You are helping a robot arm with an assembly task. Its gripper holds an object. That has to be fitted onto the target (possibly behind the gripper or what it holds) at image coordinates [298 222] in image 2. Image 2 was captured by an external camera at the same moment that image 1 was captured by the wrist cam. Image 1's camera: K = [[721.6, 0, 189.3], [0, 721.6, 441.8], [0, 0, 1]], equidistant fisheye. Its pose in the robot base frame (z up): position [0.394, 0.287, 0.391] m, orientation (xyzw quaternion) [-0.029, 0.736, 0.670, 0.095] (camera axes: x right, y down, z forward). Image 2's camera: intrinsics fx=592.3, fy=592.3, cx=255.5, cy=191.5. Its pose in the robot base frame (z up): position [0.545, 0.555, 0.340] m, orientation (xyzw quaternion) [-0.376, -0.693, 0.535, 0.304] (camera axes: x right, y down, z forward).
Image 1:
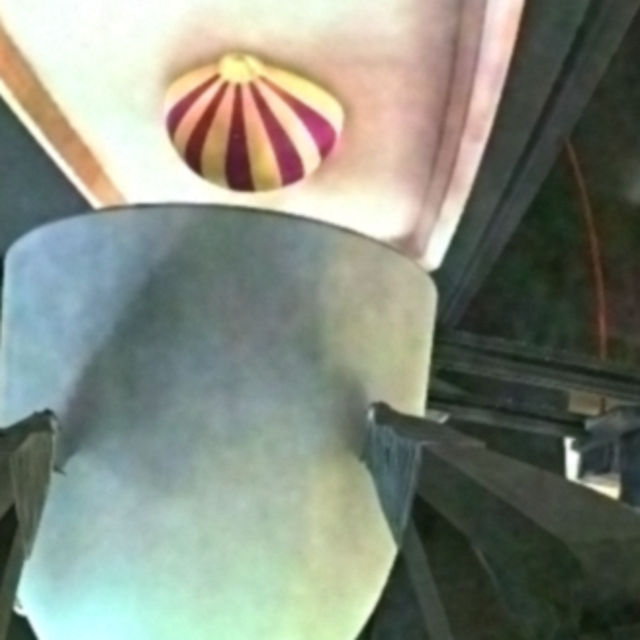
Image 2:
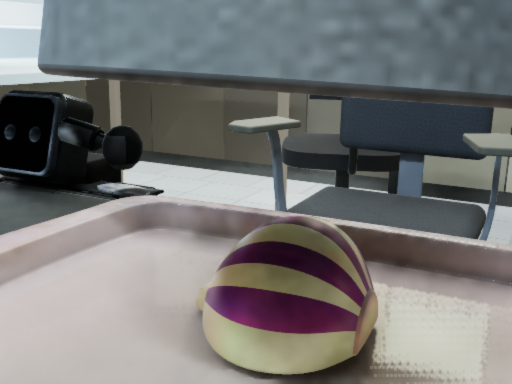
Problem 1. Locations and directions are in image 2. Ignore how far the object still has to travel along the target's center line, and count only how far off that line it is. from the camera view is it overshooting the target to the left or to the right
to the right
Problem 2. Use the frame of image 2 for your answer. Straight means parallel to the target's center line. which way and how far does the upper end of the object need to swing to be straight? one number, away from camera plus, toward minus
-5°
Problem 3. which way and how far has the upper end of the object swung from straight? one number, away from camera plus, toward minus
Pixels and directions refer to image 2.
+5°
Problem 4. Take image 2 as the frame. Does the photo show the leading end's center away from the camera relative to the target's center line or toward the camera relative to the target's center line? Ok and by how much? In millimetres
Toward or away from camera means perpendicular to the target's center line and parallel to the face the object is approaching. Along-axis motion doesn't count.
Toward, 1.3 mm
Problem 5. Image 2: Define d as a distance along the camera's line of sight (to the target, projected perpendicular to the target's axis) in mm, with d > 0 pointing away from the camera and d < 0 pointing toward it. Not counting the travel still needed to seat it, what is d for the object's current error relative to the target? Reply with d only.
-1.3
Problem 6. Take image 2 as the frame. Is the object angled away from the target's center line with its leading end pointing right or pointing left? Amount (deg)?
Left, 2°
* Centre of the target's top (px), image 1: (240, 183)
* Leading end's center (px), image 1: (220, 285)
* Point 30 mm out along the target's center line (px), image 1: (223, 274)
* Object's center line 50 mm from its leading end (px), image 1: (205, 456)
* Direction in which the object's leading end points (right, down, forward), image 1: [0.09, -0.99, 0.09]
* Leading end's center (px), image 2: (308, 95)
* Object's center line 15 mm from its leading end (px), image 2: (313, 32)
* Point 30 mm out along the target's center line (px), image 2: (302, 107)
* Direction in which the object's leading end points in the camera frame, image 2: [-0.07, 0.98, 0.17]
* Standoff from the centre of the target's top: 33.1 mm
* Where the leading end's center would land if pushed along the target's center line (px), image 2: (303, 224)
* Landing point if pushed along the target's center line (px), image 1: (238, 185)
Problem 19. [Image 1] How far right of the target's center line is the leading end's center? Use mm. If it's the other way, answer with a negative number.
-0.4
